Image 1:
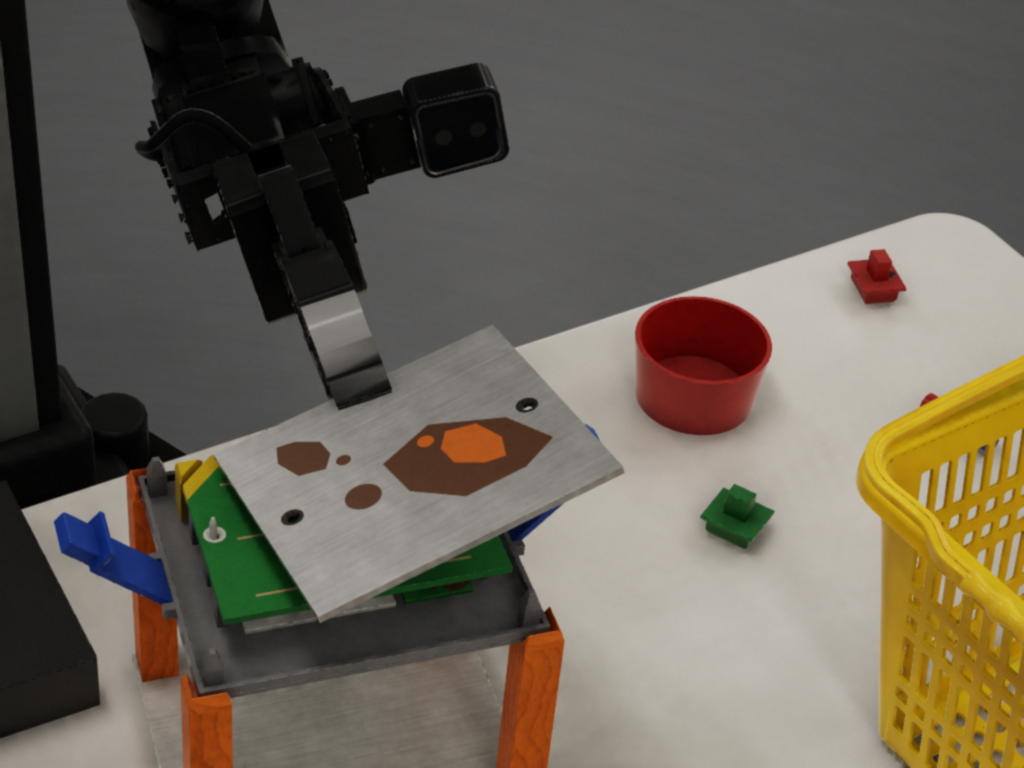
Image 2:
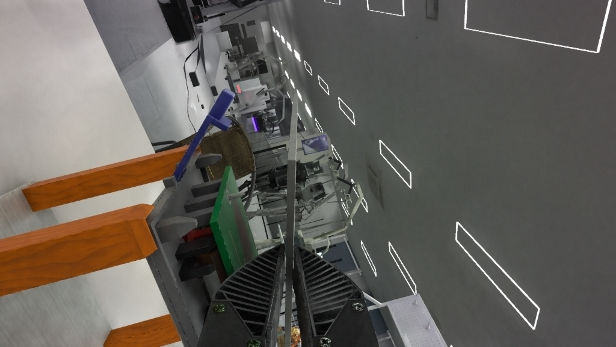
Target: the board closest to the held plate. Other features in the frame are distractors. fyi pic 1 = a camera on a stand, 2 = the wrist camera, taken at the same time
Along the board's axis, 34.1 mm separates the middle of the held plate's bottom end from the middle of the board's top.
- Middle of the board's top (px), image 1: (341, 512)
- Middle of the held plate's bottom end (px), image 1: (413, 466)
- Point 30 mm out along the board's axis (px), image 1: (342, 463)
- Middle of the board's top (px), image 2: (252, 271)
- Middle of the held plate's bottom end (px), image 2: (289, 215)
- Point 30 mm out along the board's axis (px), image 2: (294, 259)
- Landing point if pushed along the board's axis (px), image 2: (242, 227)
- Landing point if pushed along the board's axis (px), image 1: (409, 523)

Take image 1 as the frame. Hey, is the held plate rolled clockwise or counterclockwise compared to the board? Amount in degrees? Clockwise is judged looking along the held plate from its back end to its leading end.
Counterclockwise, 8°

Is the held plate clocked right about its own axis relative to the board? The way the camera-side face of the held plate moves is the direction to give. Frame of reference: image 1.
Yes

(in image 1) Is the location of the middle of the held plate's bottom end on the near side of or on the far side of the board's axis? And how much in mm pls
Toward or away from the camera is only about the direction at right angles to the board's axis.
Near side, 4.5 mm

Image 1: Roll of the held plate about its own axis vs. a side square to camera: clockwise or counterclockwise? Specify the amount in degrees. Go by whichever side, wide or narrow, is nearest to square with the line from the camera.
Counterclockwise, 13°

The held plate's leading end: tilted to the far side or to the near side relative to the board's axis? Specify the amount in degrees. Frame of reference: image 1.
Near side, 2°

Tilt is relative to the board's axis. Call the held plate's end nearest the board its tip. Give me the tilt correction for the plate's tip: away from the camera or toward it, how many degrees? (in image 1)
Away from the camera, 2°

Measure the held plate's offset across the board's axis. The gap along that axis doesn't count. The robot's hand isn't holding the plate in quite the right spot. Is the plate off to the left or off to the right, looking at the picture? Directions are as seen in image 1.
It's off to the right.

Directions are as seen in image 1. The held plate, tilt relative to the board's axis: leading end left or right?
Right

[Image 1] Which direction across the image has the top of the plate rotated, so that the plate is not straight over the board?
Left

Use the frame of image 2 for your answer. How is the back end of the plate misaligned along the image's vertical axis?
Tilted down

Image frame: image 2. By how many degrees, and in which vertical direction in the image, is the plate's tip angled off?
16° up
